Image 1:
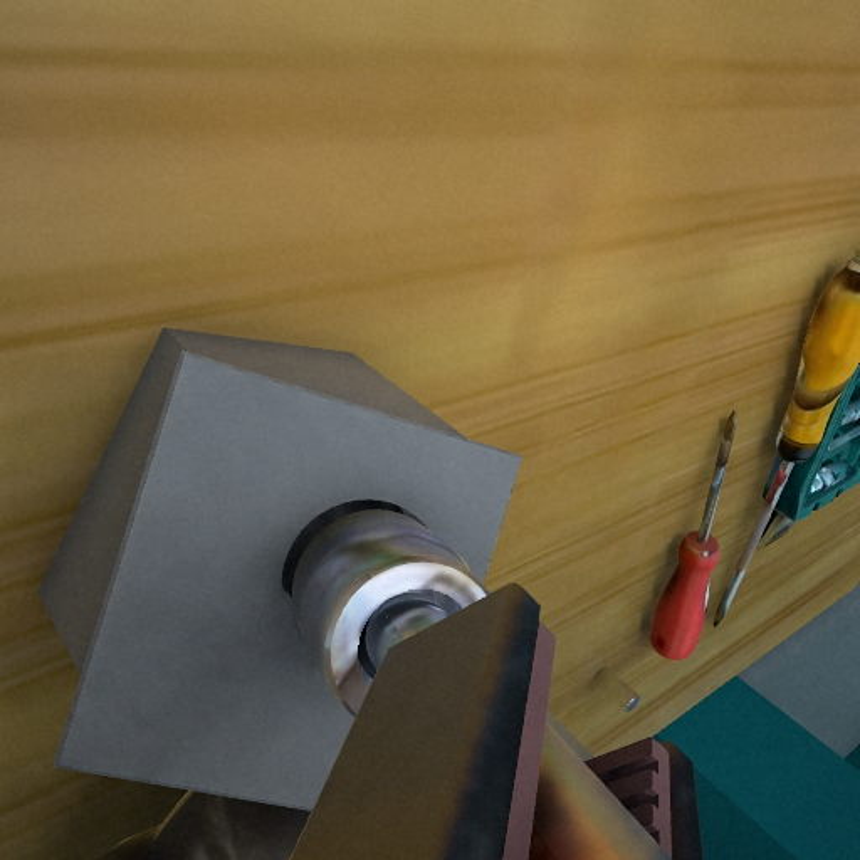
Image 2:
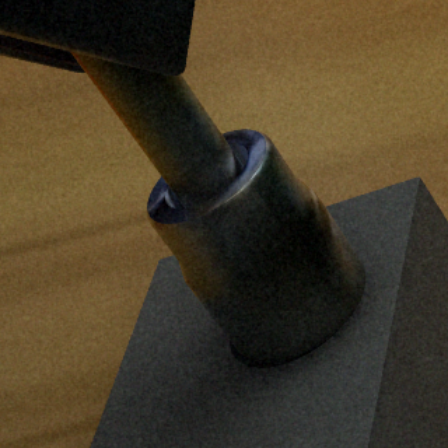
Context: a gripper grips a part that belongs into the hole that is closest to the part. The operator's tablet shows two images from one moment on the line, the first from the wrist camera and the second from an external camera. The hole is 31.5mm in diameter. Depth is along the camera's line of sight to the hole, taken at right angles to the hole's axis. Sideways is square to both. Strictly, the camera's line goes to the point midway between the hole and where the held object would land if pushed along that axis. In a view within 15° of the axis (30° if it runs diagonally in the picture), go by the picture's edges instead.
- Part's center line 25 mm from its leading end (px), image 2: (236,217)
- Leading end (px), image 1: (371,587)
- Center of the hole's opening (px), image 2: (296,308)
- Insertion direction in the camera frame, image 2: [0.46, 0.68, 0.57]
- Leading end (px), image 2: (300,307)
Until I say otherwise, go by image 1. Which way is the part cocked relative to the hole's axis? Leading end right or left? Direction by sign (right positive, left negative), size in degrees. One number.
-1
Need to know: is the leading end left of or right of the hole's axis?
Right
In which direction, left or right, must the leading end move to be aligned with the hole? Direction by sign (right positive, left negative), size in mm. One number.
-1.3
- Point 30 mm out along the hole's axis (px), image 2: (216,202)
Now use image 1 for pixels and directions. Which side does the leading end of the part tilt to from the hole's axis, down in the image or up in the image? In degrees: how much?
1° down
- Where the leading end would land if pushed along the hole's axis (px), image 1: (371,586)
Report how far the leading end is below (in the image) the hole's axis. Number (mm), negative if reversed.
+1.3
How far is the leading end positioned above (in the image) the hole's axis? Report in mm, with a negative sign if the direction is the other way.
-1.3
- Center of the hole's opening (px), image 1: (364,580)
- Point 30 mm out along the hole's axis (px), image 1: (396,630)
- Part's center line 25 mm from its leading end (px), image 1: (401,626)
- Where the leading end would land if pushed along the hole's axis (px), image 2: (302,309)
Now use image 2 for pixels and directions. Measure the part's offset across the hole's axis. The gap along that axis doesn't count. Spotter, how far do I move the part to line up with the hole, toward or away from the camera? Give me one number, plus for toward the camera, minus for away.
-1.6 mm
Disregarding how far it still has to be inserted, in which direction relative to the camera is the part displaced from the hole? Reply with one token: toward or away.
toward
